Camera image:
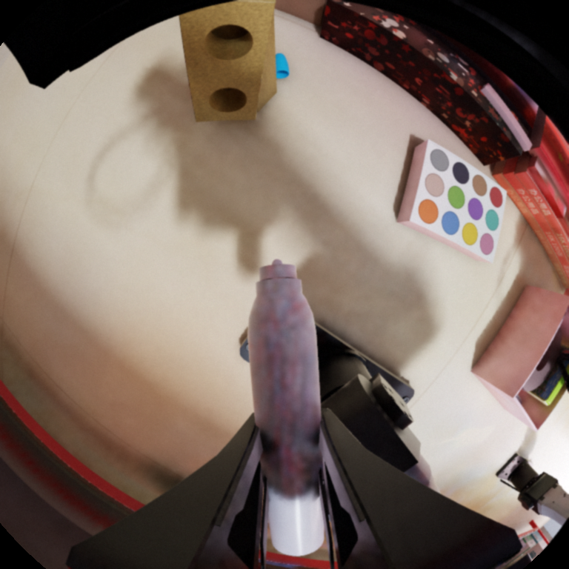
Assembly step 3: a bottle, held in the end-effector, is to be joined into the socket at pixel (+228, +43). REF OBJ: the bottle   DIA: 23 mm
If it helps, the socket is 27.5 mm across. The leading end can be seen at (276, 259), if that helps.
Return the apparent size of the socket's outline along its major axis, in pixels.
49
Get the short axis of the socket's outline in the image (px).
35
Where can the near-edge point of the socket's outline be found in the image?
(227, 24)
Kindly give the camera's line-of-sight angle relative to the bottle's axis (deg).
77
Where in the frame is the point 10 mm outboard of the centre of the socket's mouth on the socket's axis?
(227, 52)
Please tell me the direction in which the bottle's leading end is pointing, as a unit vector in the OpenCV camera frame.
[-0.07, -0.99, 0.13]
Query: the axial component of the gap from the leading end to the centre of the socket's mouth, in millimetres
127.2
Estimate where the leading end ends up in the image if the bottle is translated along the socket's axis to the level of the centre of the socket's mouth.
(261, 36)
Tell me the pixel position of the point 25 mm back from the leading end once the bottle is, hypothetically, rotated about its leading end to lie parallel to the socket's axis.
(282, 331)
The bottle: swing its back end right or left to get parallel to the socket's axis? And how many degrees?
1 degree right
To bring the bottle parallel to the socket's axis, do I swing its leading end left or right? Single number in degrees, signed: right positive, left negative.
-1
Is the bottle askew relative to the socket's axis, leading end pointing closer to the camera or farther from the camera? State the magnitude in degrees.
5 degrees farther
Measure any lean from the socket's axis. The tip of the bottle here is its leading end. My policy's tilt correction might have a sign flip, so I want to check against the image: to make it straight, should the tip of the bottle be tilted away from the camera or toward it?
The tip should be tilted toward the camera.
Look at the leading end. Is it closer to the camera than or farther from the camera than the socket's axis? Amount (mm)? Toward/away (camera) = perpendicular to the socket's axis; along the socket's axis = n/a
4.0 mm closer
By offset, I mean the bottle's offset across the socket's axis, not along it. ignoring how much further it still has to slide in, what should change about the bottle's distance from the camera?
make it farther
